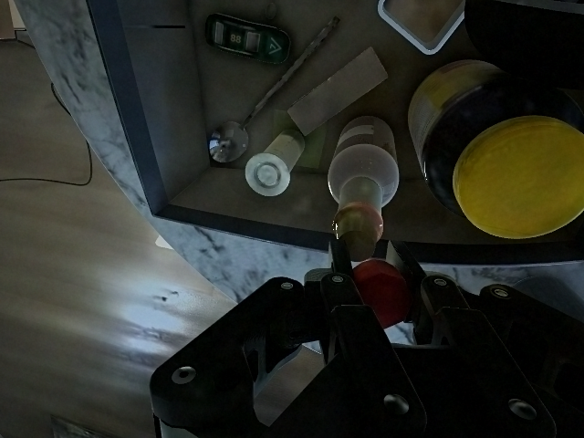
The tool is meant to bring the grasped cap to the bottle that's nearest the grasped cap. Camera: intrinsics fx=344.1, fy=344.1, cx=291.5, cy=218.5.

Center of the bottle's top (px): (355, 246)
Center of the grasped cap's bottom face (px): (373, 285)
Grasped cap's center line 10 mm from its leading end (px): (379, 296)
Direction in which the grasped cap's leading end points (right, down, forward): [0.02, -0.24, 0.97]
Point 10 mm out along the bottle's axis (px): (354, 258)
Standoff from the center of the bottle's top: 23 mm
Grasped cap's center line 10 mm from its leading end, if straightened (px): (373, 301)
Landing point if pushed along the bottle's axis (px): (374, 255)
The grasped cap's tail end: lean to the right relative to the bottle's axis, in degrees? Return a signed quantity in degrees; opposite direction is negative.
+12
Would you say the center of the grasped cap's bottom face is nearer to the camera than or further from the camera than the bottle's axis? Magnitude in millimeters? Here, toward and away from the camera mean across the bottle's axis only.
4 mm further
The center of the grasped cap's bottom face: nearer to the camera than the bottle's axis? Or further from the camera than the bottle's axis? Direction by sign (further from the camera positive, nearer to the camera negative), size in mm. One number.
+4
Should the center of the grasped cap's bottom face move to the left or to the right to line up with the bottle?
Left
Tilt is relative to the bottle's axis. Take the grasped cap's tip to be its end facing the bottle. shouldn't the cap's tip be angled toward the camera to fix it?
yes
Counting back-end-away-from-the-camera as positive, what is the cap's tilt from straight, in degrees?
-15 degrees
